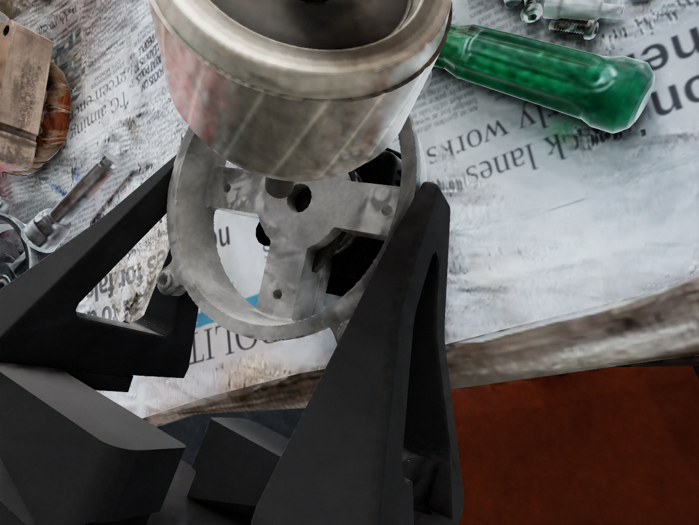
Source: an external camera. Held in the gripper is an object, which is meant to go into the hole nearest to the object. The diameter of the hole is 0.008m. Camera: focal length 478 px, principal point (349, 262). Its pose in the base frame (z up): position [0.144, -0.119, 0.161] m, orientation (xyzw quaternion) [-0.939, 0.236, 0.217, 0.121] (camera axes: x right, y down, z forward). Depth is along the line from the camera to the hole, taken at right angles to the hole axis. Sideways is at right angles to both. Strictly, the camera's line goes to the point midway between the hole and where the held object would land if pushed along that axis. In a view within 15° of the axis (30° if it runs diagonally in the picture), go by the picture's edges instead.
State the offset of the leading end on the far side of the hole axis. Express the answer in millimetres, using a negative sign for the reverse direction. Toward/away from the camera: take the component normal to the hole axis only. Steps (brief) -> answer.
Leading end at (279, 185), hole at (299, 198)
Gap along the axis ≈ 7.9 mm
Pushed straight in, it lands at (295, 193)
Its miss has a component of 5.0 px further from the camera
Scale that way ≈ 2.82 px/mm
Offset = 5.0 / 2.82 = 1.8 mm
=> 1.8
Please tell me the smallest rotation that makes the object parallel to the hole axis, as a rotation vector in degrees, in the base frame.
[-6, -40, 0]
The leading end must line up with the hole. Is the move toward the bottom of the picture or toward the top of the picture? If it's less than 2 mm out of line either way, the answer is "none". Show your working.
Leading end at (279, 185), hole at (299, 198)
Gap along the axis ≈ 7.9 mm
Pushed straight in, it lands at (295, 193)
Its miss has a component of 3.3 px toward the top of the picture
Scale that way ≈ 3.52 px/mm
Offset = 3.3 / 3.52 = 0.9 mm
=> none
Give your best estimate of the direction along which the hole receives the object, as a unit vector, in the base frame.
[0.00, 0.00, -1.00]
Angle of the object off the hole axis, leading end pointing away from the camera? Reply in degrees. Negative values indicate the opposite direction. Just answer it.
31
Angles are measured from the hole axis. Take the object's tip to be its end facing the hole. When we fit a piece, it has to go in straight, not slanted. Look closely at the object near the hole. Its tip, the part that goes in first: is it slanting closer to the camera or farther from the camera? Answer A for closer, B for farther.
B
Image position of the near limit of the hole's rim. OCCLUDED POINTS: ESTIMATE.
(309, 202)
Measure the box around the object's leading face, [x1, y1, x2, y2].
[264, 173, 293, 198]
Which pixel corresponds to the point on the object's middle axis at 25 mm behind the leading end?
(286, 131)
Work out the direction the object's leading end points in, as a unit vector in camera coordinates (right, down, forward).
[-0.20, 0.34, 0.92]
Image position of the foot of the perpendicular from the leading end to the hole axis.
(282, 190)
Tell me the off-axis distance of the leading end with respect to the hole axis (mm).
2.0
